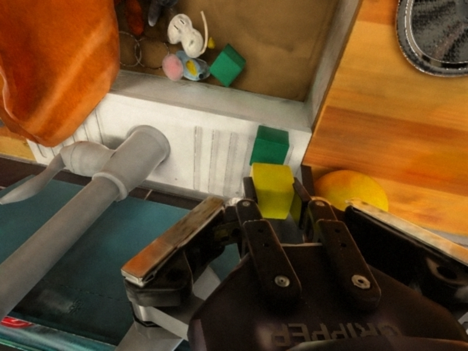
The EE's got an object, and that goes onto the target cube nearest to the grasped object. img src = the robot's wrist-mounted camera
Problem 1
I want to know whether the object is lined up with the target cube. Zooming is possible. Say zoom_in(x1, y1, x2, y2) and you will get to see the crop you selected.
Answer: zoom_in(220, 110, 320, 210)
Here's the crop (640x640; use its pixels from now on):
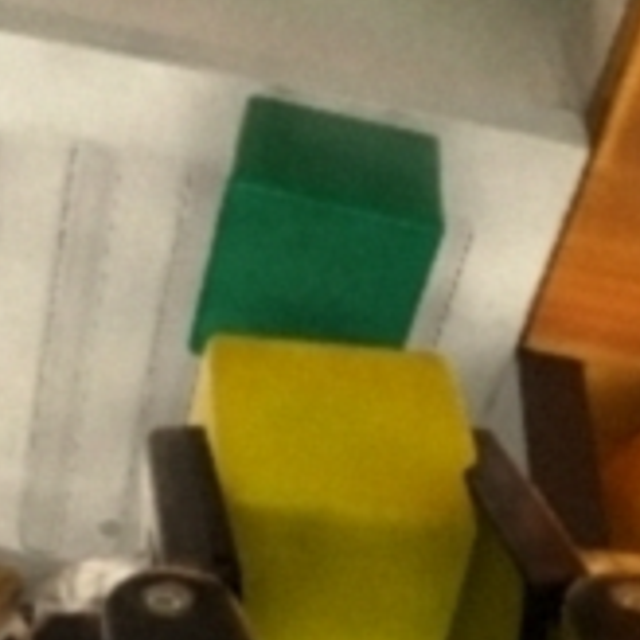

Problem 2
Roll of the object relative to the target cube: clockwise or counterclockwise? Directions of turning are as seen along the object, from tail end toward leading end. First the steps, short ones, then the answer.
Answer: Across its leading end, its midline runs from (187, 421) to (416, 441)
Matched to the target cube, that would run from (188, 418) to (415, 444)
So it's rolled about 2° counterclockwise
Answer: counterclockwise

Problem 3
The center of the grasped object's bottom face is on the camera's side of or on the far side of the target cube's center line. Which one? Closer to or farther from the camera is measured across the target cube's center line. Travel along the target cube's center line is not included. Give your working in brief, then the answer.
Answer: Leading end at (302, 431), target cube at (310, 297)
Gap along the axis ≈ 25.5 mm
Pushed straight on, it lands at (313, 320)
Its miss has a component of 22.6 px away from the camera
Scale that way ≈ 6.18 px/mm
Offset = 22.6 / 6.18 = 3.7 mm
Answer: far side

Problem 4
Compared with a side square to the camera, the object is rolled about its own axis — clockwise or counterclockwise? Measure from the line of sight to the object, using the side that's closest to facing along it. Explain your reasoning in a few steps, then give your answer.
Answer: Across its leading end, its midline runs from (187, 421) to (416, 441)
Square to the camera, that would run from (187, 450) to (420, 411)
So it's rolled about 20° clockwise
Answer: clockwise
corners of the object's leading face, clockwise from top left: (208, 325), (450, 348), (386, 524), (168, 506)
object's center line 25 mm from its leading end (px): (328, 581)
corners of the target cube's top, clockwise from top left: (228, 179), (449, 231), (385, 405), (184, 358)
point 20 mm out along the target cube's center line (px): (301, 381)
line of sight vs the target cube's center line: 32°
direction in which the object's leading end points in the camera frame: [0.00, -0.66, 0.75]
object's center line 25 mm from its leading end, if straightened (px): (289, 566)
